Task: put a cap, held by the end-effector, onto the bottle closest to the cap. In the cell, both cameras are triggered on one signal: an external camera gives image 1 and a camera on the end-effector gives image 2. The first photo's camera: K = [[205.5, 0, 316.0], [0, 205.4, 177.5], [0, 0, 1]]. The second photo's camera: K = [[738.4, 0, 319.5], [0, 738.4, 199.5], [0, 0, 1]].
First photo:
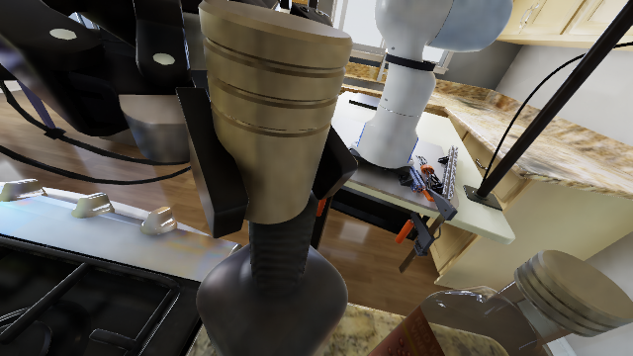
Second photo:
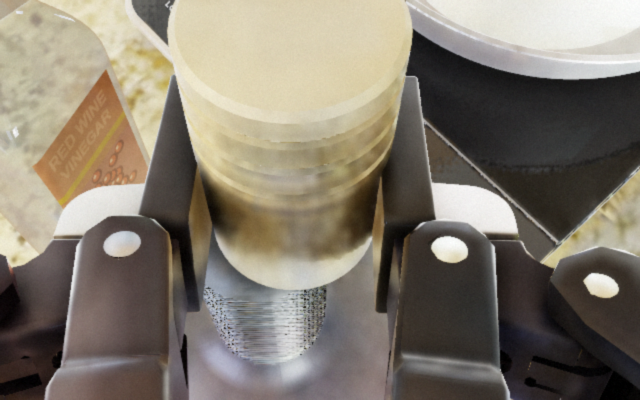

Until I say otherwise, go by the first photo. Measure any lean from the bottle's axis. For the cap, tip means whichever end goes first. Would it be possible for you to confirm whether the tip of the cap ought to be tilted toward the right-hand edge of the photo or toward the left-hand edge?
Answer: It ought to be tilted toward the right-hand edge.
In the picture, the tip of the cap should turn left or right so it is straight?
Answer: right
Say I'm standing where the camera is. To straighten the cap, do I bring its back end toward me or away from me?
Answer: Away
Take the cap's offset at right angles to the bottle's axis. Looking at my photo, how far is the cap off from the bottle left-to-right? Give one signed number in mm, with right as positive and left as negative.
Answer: -5.9 mm
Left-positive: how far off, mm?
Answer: 5.9 mm
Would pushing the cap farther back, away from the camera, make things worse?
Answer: No
